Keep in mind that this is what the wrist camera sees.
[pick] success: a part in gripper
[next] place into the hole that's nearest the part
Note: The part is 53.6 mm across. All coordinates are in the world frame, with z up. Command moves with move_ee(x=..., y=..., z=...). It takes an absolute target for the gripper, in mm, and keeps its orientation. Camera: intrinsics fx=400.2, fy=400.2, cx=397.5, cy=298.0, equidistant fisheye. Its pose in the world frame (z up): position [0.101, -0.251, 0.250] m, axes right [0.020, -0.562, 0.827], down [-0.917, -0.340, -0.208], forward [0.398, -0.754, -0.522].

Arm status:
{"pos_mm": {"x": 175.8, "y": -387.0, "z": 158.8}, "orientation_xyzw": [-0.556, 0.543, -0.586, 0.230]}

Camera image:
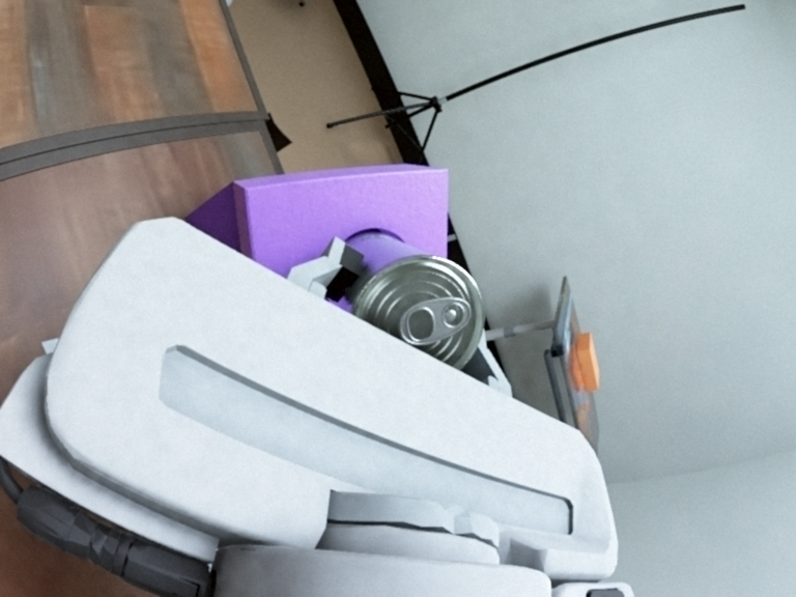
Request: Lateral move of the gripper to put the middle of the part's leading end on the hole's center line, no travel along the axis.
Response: move_ee(x=175.8, y=-389.5, z=159.5)
